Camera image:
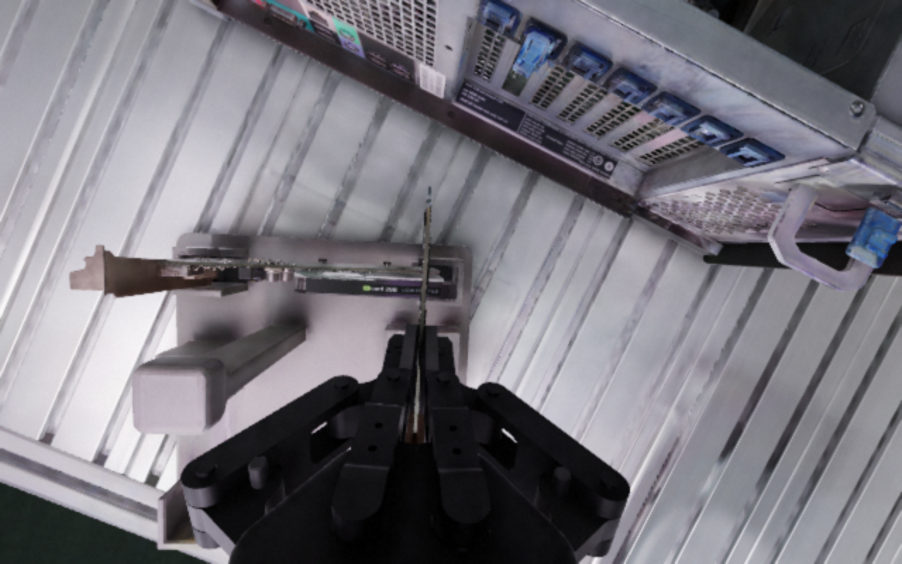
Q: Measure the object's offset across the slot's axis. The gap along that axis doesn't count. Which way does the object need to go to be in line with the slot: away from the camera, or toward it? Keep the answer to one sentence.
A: It needs to go away from the camera.
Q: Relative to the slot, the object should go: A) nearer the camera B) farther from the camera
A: B
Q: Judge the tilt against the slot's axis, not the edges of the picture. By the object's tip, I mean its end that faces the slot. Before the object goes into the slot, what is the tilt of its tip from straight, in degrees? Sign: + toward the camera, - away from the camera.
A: -18°
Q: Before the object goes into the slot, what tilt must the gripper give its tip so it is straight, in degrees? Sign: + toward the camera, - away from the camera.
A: +18°
